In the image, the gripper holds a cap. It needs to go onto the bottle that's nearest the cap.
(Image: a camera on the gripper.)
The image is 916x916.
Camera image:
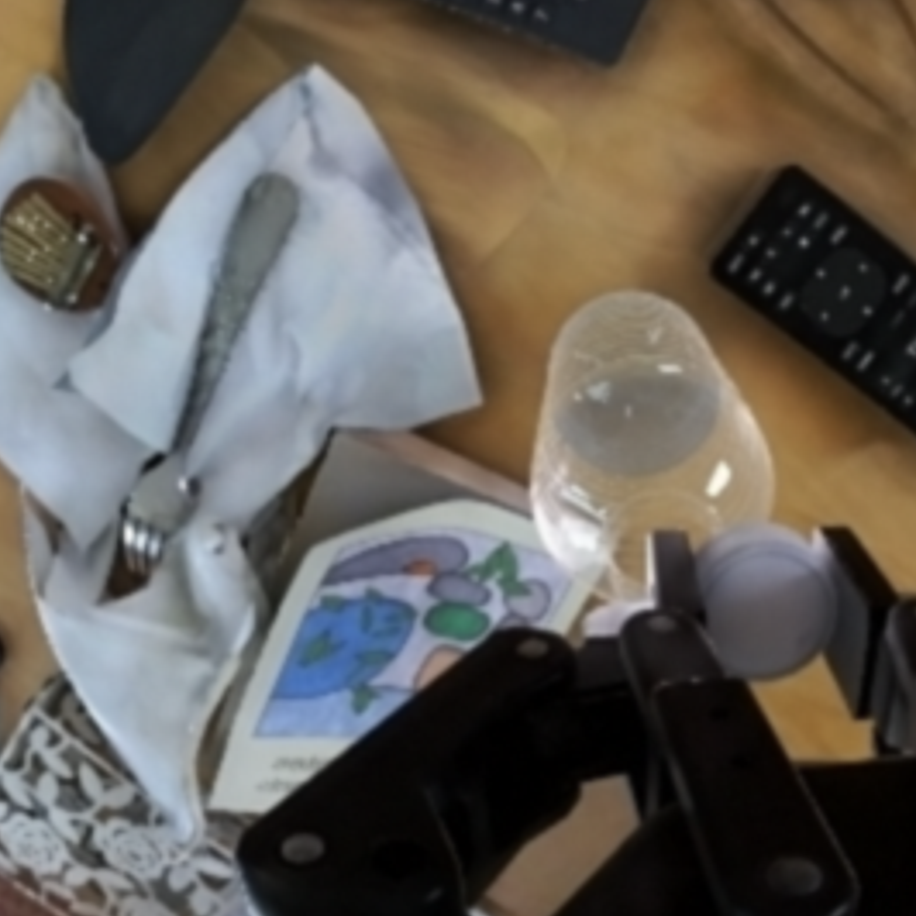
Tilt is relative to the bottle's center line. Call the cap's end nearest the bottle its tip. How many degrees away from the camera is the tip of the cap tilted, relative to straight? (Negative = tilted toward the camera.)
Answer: 8°
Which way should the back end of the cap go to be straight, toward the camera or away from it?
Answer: Away from the camera, by 8°.
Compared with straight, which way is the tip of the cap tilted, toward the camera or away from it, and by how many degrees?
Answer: Away from the camera, 8°
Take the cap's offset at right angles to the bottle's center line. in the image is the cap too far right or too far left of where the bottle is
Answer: too far right
